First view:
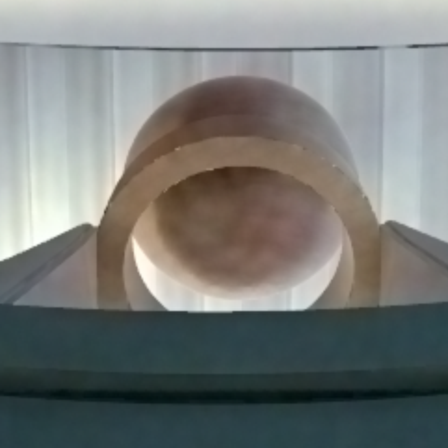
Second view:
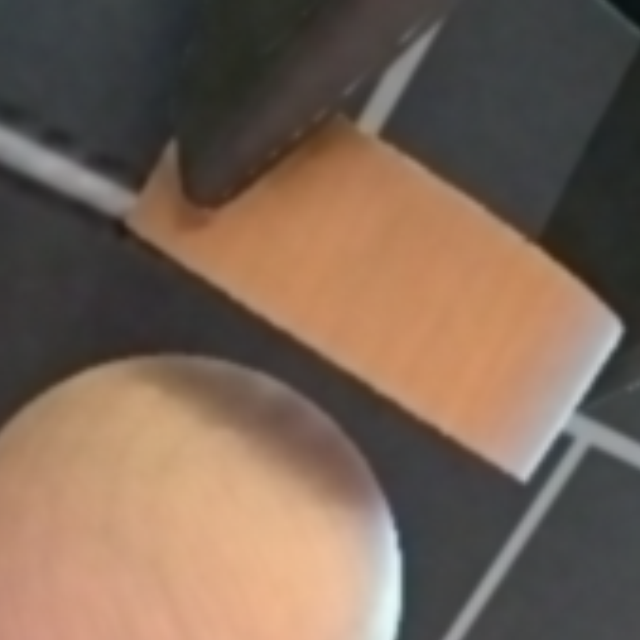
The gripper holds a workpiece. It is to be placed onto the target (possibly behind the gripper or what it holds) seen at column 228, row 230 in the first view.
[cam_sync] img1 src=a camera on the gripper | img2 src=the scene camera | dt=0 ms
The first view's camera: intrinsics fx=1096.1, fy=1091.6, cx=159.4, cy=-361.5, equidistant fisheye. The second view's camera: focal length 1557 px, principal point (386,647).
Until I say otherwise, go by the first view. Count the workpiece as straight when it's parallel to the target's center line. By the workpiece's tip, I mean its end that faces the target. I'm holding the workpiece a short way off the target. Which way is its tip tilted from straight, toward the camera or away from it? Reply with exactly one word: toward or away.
away

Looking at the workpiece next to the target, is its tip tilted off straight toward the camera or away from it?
Its tip is tilted off away from the camera.

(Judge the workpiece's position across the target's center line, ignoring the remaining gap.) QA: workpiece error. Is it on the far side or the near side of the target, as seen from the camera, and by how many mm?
Near side, 1 mm

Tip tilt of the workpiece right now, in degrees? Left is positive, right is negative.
+4°

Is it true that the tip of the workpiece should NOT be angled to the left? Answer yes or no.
yes

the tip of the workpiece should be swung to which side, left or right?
right

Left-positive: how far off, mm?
-2 mm

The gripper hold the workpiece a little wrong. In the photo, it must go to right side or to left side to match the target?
Left side

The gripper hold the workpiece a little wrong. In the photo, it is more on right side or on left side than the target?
Right side
